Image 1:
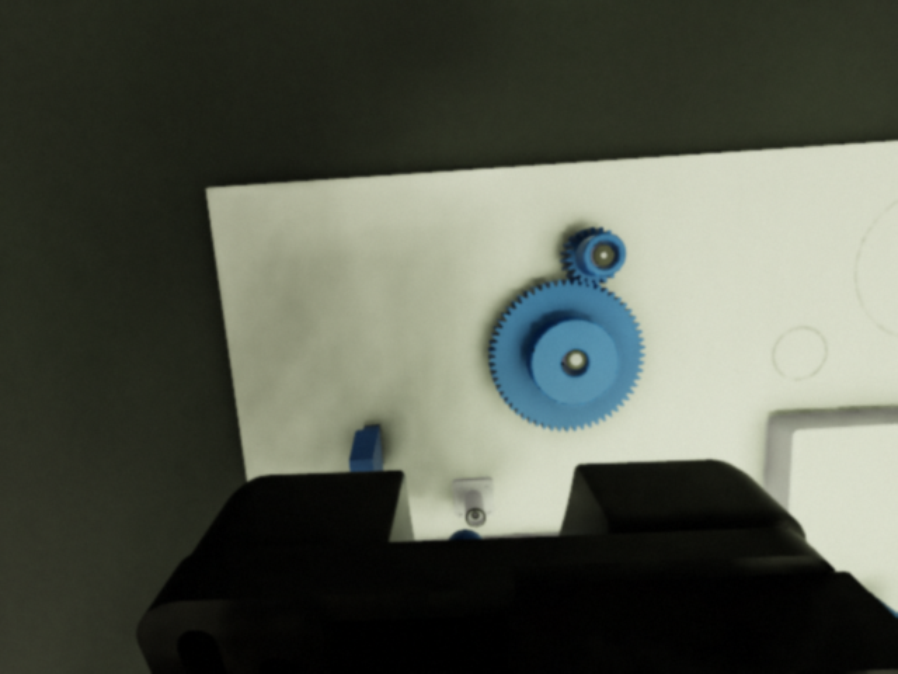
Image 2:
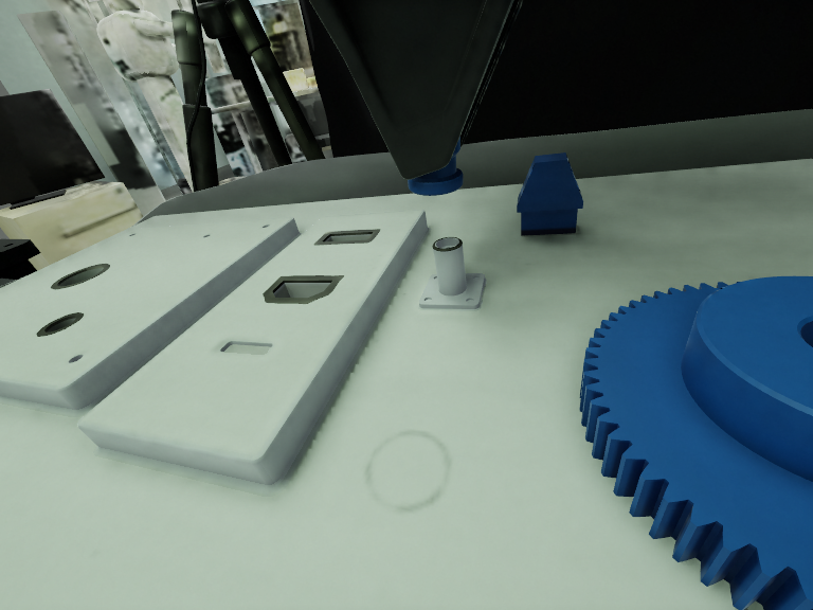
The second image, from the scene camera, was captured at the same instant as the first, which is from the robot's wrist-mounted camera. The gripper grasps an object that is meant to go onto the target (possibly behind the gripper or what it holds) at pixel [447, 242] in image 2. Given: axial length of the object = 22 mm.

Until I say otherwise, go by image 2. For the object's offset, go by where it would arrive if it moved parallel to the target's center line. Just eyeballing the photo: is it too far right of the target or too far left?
It's too far left.
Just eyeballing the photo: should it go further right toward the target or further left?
It should go further right.
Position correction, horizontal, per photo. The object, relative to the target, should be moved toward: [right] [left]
Right
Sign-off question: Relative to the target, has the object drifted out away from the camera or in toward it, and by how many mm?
Out away from the camera, 5 mm
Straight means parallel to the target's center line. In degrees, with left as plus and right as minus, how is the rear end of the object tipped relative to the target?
-4°
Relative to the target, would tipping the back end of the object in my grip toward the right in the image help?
No
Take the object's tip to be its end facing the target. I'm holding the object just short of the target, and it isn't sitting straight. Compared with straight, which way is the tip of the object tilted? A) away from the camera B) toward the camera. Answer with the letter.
A
